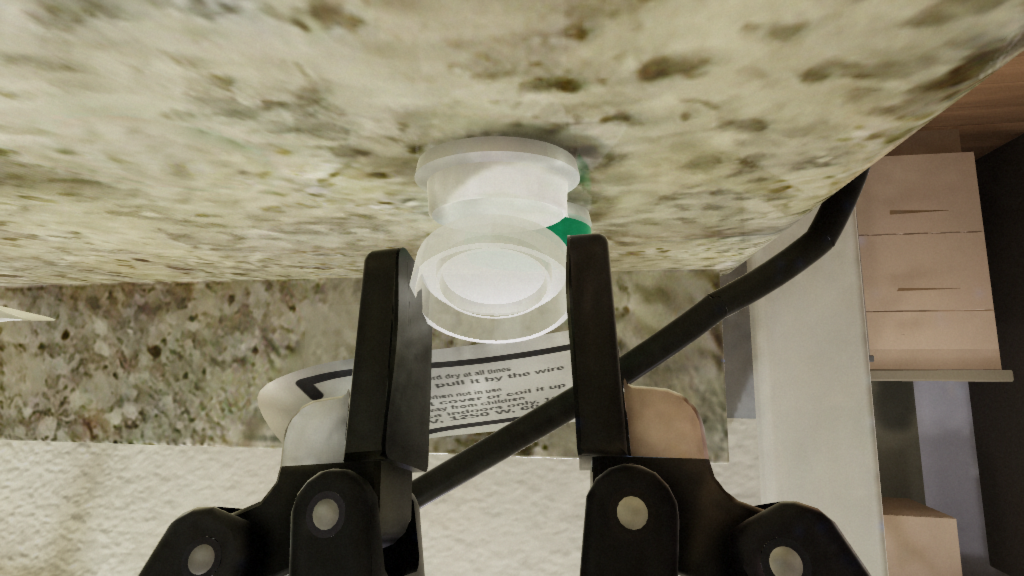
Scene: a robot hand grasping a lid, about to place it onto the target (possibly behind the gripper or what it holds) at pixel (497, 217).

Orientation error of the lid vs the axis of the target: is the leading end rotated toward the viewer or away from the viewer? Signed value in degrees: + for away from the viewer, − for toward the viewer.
28

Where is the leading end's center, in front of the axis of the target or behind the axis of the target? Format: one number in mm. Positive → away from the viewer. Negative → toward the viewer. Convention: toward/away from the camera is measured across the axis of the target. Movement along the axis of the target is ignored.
2

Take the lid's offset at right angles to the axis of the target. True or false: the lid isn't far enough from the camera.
False
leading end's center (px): [494, 269]
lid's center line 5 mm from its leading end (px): [493, 290]
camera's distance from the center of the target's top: 10.7 cm
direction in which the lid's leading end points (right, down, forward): [0.01, -0.81, 0.59]
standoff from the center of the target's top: 10 mm
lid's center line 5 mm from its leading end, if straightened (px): [493, 294]
